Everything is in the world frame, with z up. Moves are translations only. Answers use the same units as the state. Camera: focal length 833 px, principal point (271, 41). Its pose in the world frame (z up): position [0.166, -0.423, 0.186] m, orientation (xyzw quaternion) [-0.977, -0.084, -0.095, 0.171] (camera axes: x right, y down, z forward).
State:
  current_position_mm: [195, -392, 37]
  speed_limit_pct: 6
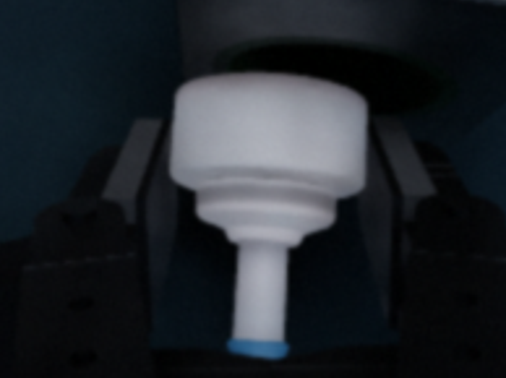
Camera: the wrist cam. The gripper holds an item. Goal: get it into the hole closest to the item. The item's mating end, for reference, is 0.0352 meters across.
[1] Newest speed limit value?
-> 6%
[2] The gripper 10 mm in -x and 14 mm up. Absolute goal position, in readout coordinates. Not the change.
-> [185, -392, 51]
